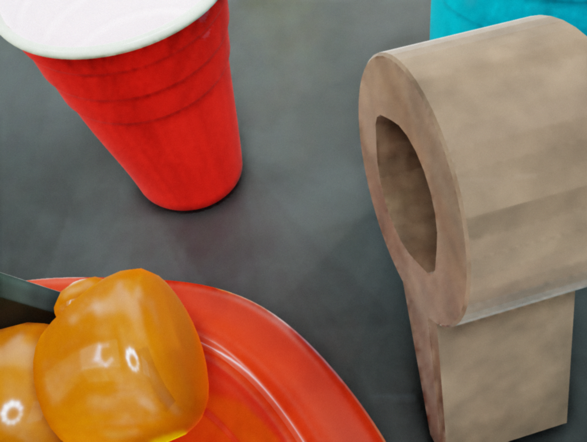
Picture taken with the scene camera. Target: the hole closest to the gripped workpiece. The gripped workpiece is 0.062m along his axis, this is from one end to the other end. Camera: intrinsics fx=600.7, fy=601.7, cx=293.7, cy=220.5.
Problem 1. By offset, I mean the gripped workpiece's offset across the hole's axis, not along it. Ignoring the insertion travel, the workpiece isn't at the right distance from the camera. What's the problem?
It's too close to the camera.
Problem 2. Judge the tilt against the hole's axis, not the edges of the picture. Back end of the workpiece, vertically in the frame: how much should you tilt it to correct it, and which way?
8°, up
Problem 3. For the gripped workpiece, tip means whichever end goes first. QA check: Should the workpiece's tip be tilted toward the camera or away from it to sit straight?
The tip should be tilted 9° away from the camera.
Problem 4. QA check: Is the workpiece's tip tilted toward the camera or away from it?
The tip is tilted 9° toward the camera.
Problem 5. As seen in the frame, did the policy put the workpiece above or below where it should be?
Below
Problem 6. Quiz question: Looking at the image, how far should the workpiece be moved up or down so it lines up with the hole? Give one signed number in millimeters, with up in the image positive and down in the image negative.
+18 mm
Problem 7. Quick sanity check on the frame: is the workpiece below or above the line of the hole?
Below
